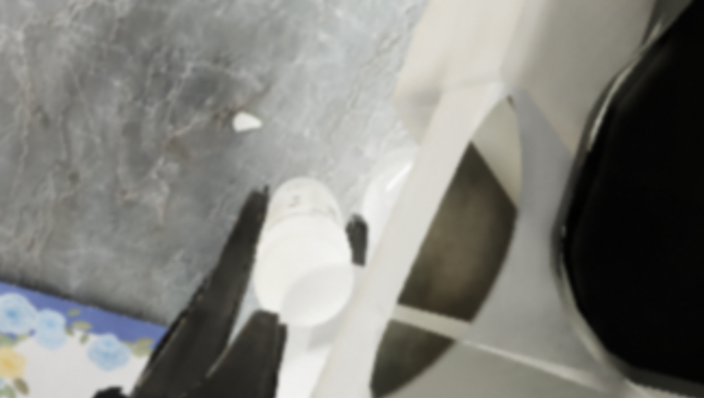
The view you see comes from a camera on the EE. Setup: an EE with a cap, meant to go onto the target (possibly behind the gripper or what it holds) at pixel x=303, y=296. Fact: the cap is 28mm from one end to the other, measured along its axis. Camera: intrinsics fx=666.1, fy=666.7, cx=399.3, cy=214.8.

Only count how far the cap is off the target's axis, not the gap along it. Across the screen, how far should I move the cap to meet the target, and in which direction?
8.1 mm to the left

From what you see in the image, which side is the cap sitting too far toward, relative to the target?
The right

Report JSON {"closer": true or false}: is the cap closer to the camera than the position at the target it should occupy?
{"closer": true}

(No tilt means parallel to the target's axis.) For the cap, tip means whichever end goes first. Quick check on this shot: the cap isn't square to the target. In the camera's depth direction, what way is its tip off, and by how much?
Toward the camera, 4°
